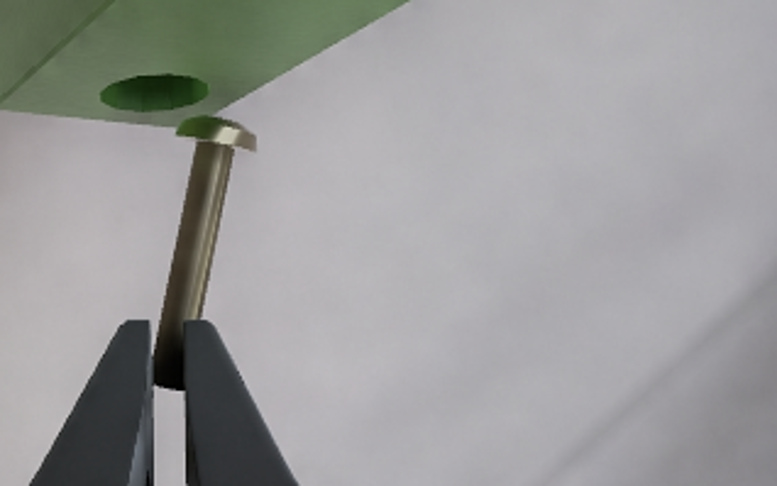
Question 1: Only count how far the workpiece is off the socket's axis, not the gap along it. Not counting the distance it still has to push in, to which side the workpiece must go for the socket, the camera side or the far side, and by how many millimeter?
To the camera side, 3.1 mm.

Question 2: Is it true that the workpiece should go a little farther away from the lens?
No

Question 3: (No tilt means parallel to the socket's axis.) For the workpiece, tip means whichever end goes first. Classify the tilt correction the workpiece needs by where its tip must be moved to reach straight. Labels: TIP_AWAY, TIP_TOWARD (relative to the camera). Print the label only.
TIP_AWAY

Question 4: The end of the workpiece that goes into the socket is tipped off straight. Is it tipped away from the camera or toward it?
toward

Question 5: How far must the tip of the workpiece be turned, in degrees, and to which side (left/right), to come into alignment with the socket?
16 degrees, left

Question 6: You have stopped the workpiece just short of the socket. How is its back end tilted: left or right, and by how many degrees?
Left, 16°

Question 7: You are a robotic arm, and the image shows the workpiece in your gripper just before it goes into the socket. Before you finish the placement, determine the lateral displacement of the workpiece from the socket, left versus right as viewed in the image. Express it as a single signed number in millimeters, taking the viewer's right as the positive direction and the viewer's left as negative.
+7.6 mm
